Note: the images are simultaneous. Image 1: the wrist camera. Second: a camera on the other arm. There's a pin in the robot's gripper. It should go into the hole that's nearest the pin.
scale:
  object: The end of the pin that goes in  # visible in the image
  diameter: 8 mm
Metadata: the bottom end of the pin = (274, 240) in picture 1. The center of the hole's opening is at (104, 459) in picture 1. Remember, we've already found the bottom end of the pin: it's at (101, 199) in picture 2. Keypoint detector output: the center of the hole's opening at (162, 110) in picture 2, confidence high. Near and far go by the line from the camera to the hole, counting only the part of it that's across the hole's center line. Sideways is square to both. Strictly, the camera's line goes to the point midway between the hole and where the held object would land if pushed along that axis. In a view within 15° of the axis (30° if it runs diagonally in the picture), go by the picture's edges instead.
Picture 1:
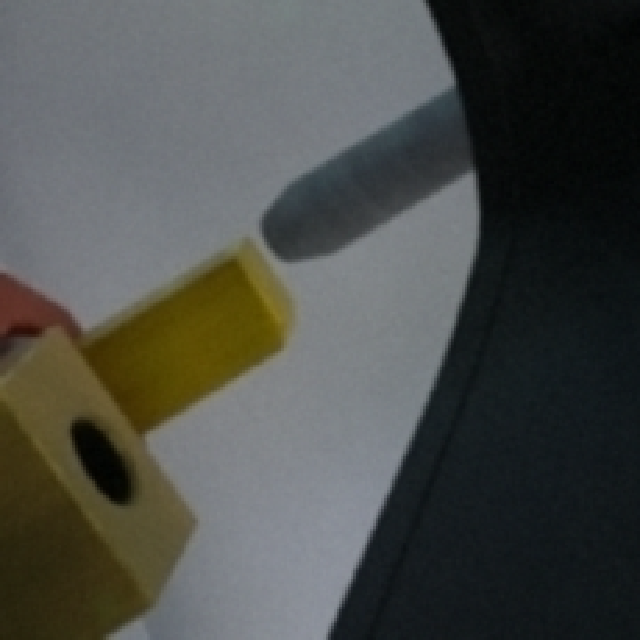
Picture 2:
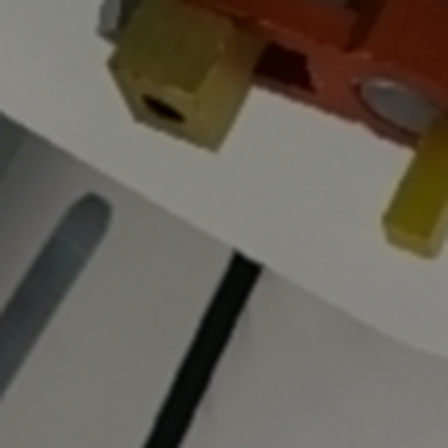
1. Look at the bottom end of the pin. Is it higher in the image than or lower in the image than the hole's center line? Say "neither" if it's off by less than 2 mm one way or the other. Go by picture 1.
Higher

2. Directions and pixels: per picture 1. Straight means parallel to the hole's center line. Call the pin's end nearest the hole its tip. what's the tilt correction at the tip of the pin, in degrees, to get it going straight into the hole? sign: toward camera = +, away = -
+7.0°

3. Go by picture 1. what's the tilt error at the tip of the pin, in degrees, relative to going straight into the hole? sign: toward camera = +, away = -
-7.0°
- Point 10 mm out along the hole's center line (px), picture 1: (208, 395)
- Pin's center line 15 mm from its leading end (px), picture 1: (417, 155)
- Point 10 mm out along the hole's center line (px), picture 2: (136, 158)
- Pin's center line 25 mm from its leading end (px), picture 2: (20, 323)
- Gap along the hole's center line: 21.6 mm
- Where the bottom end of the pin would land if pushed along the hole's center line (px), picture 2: (158, 90)
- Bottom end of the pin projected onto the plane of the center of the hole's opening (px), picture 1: (51, 375)

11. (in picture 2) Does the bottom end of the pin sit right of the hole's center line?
No

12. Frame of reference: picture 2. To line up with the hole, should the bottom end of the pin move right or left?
Right
